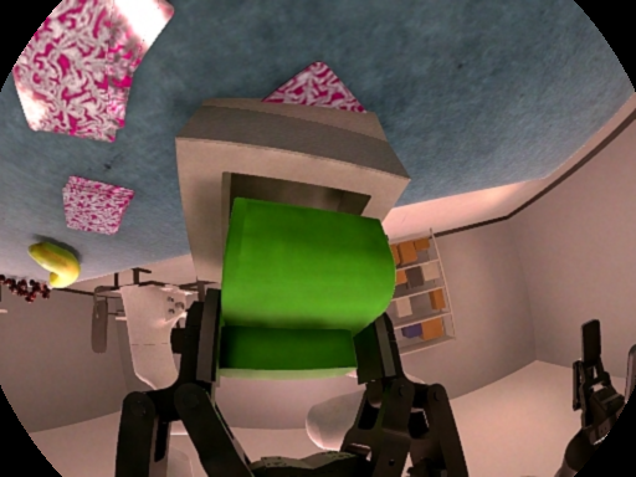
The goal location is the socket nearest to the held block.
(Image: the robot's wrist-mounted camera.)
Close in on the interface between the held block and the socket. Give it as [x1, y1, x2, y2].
[160, 110, 510, 460]
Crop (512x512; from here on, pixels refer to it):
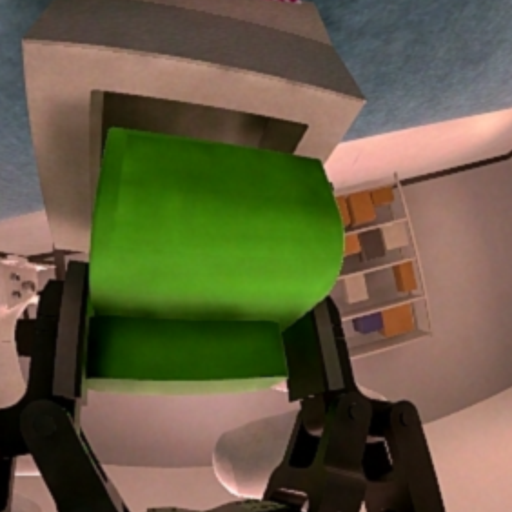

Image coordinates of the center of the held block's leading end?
[197, 212]

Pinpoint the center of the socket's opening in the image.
[183, 181]

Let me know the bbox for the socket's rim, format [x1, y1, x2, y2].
[90, 88, 310, 238]

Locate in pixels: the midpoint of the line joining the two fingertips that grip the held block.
[195, 289]

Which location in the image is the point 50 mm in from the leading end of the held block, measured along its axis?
[208, 365]

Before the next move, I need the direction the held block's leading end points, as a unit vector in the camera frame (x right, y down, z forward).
[-0.10, -0.75, 0.65]

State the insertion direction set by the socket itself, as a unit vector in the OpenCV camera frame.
[-0.09, -0.78, 0.62]

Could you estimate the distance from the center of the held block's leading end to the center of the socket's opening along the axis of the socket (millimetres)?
10.1 mm

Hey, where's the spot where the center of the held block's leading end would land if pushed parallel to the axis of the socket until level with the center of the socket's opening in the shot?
[196, 188]

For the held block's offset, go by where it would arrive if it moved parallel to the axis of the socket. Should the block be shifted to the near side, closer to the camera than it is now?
Yes

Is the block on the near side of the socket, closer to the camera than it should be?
No

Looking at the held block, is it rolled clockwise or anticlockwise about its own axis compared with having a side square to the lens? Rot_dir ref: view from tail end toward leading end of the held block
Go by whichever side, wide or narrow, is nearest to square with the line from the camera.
clockwise

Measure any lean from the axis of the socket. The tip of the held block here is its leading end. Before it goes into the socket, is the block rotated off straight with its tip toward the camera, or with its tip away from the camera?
It's rotated with its tip away from the camera.

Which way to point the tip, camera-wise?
Toward the camera.

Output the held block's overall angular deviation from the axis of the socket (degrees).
2 degrees
